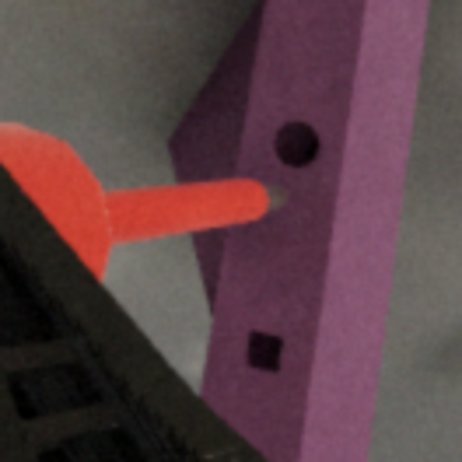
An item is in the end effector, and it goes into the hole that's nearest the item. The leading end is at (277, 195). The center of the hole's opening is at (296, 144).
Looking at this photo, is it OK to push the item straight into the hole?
Not yet. Tilt the item's back end 8 degrees toward the top of the picture and 5 degrees away from the viewer, pivoting on its leading end. Shift the item 8 mm toward the top of the picture and 3 mm away from the viewer. Then push it straight in.
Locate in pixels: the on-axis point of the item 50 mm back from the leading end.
(156, 212)
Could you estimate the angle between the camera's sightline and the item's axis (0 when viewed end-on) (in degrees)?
17 degrees
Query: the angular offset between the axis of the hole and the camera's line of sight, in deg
20 degrees
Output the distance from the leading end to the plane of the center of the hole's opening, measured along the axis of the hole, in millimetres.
6 mm
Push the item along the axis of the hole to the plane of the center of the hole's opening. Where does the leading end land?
(290, 201)
